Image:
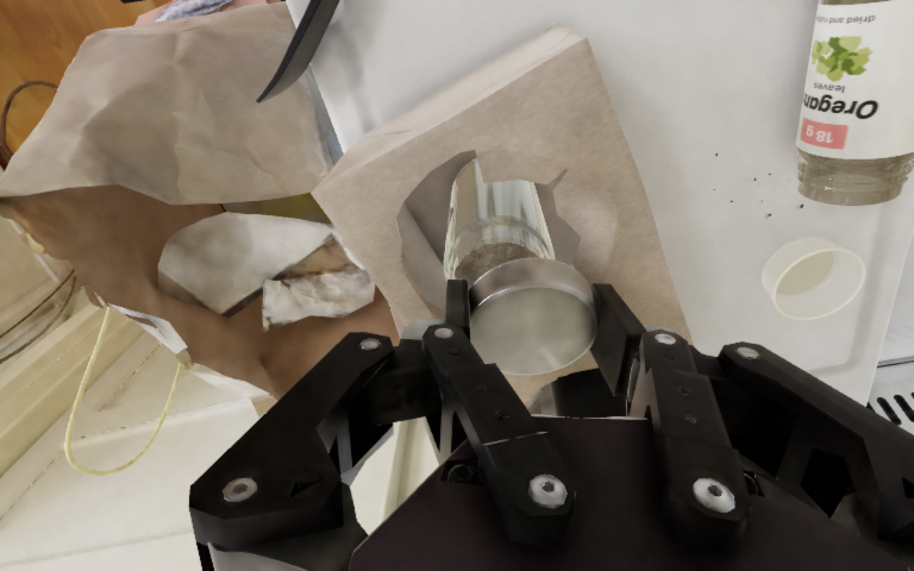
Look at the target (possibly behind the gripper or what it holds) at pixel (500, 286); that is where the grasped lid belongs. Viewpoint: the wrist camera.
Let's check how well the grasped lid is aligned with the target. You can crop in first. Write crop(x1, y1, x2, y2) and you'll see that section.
crop(380, 140, 660, 420)
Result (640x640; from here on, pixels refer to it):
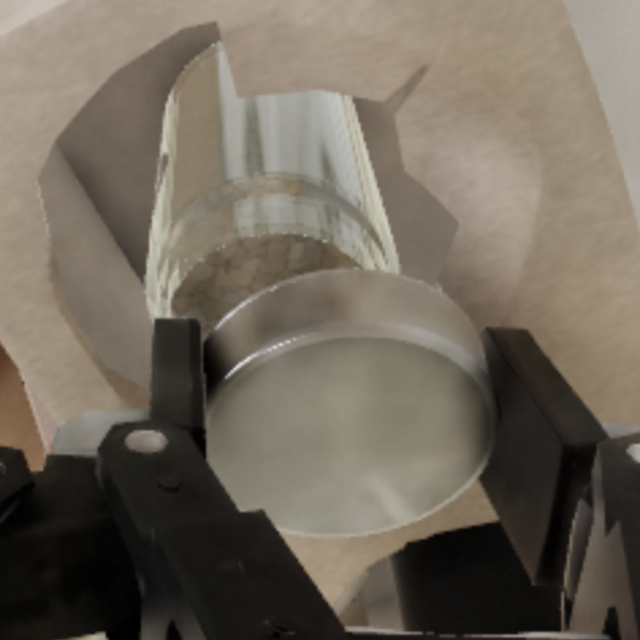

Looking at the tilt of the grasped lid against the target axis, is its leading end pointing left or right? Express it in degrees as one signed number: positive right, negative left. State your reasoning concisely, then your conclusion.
Leading end at (336, 382)
10 mm back along its center line: (344, 429)
If it were straight, that would be at (343, 421)
The difference has a component of 0.7 px right
At about 6.9 px/mm, that's 0.7 / 6.9 = 0.1 mm
Its tail end leans asin(0.1 / 10) = 1° that way, so its leading end points left
So: -1

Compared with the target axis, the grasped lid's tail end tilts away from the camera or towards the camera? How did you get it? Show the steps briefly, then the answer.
If it were straight, the grasped lid would be seen about 35° from end-on
It's seen about 44° from end-on
Its tail end leans 44 - 35 = 9° away from the camera, so its leading end points towards the camera
So: Away

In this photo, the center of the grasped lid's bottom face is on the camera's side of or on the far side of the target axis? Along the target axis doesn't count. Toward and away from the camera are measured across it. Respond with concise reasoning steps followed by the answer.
Leading end at (336, 382), target at (275, 333)
Gap along the axis ≈ 9.0 mm
Pushed straight on, it lands at (331, 350)
Its miss has a component of 23.3 px away from the camera
Scale that way ≈ 5.29 px/mm
Offset = 23.3 / 5.29 = 4.4 mm
So: Far side
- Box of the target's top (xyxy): [153, 222, 398, 431]
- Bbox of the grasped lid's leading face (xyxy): [192, 266, 484, 479]
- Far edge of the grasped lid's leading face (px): (346, 478)
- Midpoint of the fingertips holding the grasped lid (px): (332, 377)
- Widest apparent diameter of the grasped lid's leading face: 294 px
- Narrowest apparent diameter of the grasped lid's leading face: 210 px
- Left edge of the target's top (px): (155, 348)
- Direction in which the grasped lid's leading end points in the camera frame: [-0.01, -0.66, 0.76]
